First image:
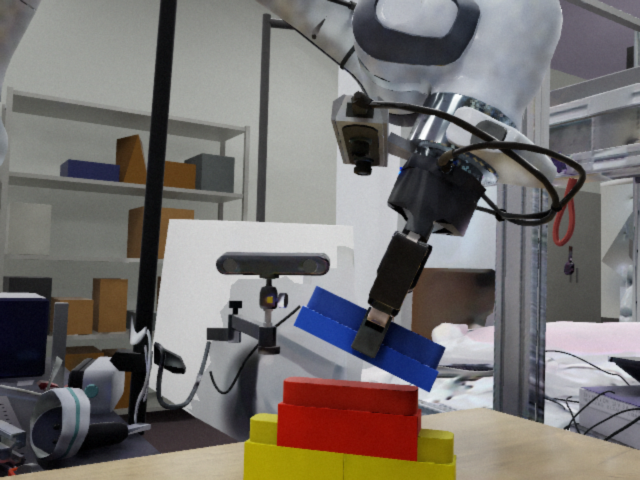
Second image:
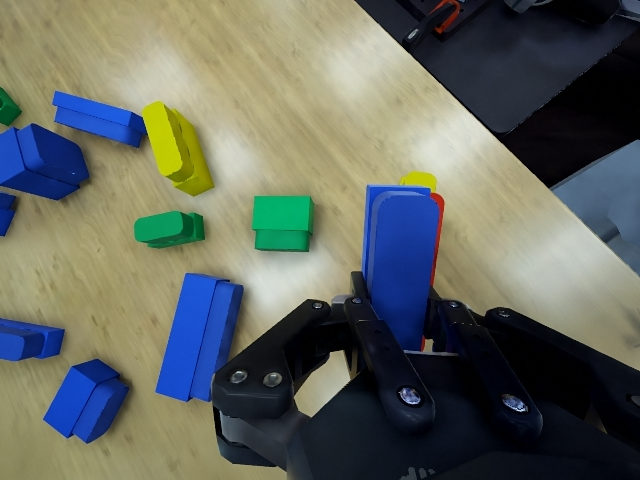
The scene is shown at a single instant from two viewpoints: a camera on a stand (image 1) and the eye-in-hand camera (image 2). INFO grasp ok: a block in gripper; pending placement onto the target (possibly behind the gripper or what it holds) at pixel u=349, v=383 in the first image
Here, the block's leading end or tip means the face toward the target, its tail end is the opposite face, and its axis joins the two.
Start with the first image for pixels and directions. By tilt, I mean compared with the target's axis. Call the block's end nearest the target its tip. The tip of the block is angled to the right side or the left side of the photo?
It is angled to the left side.
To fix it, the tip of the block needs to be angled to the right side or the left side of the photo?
It needs to be angled to the right side.
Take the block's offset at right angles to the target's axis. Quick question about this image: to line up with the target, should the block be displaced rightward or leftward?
It should be displaced leftward.
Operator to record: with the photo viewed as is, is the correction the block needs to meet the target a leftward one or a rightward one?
Leftward
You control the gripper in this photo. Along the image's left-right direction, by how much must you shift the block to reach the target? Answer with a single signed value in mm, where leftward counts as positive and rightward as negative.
+9.3 mm
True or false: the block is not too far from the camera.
True
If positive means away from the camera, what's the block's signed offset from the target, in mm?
-25.6 mm
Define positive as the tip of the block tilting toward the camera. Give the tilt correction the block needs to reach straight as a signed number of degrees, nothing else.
-3
